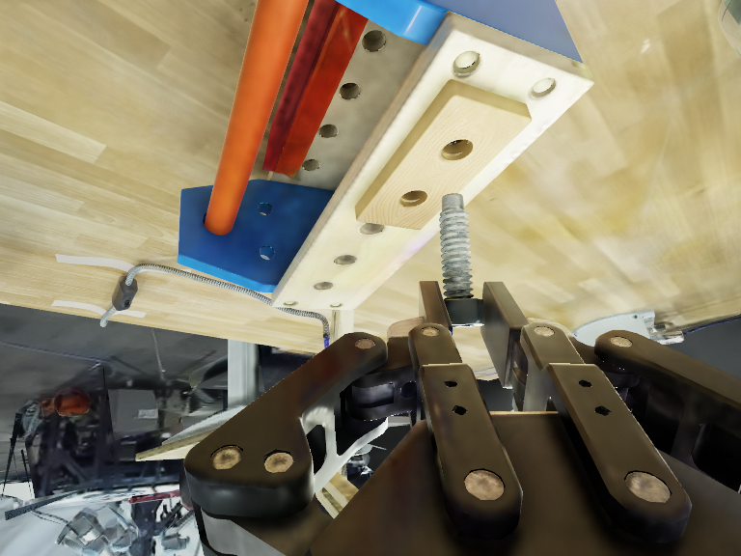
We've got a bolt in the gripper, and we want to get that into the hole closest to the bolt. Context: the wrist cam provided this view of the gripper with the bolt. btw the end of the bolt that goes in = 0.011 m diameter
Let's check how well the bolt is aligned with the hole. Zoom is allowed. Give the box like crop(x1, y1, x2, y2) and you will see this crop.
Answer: crop(340, 100, 540, 300)
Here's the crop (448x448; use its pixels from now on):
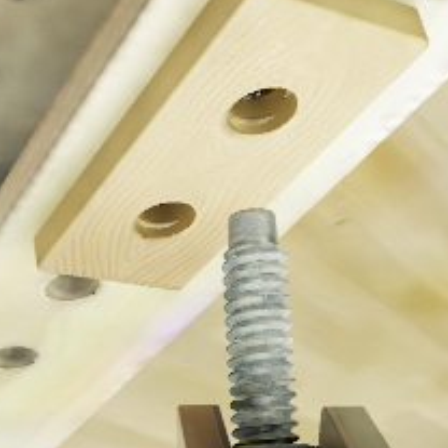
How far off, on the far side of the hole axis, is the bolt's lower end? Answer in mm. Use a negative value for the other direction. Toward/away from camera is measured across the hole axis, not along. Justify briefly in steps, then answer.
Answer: Leading end at (251, 214), hole at (262, 112)
Gap along the axis ≈ 25.3 mm
Pushed straight in, it lands at (223, 102)
Its miss has a component of 22.2 px towards the camera
Scale that way ≈ 3.34 px/mm
Offset = 22.2 / 3.34 = 6.6 mm
So: -6.6
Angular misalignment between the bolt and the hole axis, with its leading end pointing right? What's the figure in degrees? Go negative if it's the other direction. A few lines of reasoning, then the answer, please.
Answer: Leading end at (251, 214)
30 mm back along its center line: (261, 382)
If it were straight, that would be at (288, 366)
The difference has a component of 31.4 px left
At about 6.08 px/mm, that's 31.4 / 6.08 = 5.2 mm
Its back end leans asin(5.2 / 30) = 10° that way, so its leading end points right
So: 10
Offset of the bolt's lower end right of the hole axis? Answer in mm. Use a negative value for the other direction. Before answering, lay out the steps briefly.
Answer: Leading end at (251, 214), hole at (262, 112)
Gap along the axis ≈ 25.3 mm
Pushed straight in, it lands at (223, 102)
Its miss has a component of 35.5 px left
Scale that way ≈ 5.46 px/mm
Offset = 35.5 / 5.46 = 6.5 mm
So: -6.5
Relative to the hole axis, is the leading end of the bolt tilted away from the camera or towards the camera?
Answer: Towards
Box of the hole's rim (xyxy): [227, 88, 298, 136]
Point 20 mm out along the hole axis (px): (285, 199)
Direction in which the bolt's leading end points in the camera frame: [-0.03, -0.98, 0.17]
